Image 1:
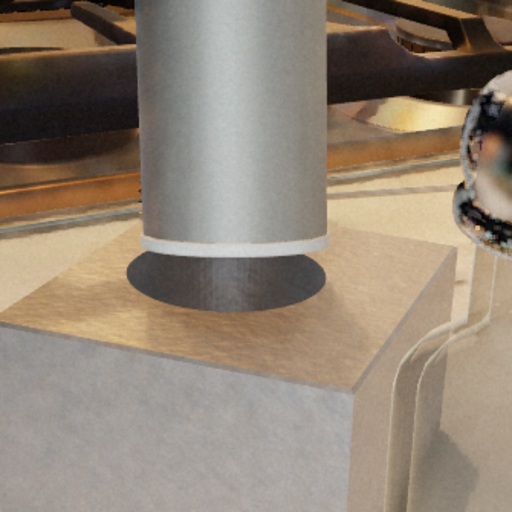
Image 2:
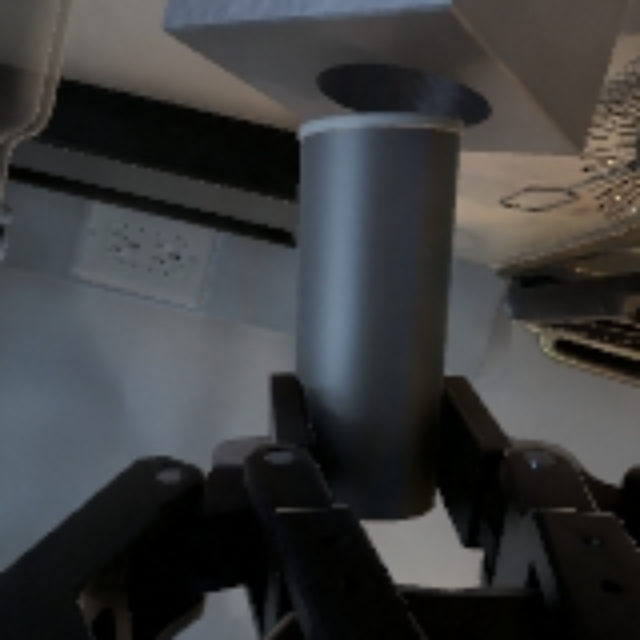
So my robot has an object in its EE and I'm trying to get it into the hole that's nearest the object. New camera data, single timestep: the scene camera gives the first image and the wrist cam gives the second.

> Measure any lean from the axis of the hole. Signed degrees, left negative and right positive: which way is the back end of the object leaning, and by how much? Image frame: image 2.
+12.4°

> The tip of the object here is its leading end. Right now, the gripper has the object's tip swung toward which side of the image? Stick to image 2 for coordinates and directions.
Left

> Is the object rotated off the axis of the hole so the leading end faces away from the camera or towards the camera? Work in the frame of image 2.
Towards
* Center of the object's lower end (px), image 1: [236, 245]
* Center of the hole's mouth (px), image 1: [227, 272]
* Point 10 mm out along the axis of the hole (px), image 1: [228, 221]
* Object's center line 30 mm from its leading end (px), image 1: [232, 73]
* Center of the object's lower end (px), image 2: [379, 127]
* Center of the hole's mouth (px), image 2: [401, 99]
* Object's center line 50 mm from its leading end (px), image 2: [367, 368]
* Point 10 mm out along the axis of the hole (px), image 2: [388, 148]
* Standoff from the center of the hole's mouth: 6.3 mm
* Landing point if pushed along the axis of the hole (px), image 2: [387, 95]
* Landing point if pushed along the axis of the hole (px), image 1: [235, 278]
